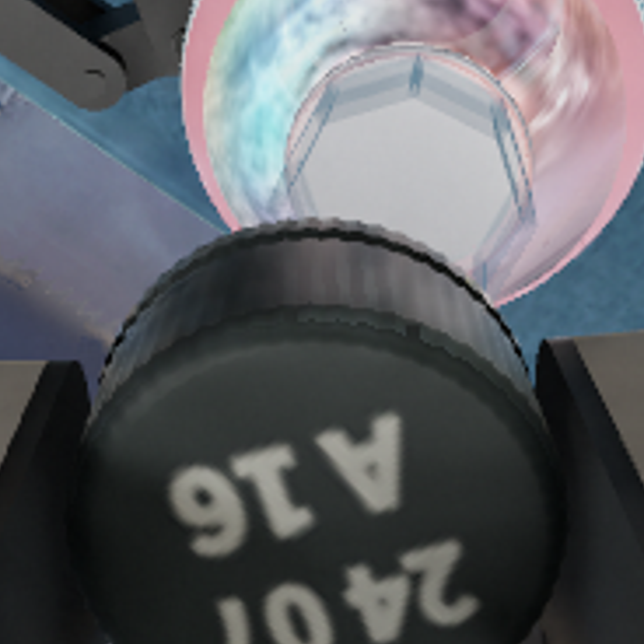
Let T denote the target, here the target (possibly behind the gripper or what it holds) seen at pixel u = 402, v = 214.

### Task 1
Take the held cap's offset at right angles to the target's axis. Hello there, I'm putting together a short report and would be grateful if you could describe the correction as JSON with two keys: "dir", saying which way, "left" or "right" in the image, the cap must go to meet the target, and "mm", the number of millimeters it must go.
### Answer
{"dir": "right", "mm": 4}
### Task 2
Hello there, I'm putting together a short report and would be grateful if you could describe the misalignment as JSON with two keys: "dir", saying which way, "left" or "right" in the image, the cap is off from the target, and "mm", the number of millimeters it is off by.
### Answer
{"dir": "left", "mm": 4}
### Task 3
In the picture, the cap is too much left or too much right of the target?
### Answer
Too much left
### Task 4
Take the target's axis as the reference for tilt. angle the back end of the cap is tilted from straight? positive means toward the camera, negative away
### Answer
+4°
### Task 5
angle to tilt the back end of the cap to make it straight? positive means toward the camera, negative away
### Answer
-4°
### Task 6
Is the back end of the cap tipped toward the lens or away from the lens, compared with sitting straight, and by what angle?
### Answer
Toward the lens, 4°
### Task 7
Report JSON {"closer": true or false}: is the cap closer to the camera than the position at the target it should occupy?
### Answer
{"closer": false}
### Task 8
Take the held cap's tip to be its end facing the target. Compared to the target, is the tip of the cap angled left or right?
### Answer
Left.
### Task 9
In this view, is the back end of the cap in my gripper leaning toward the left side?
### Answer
No
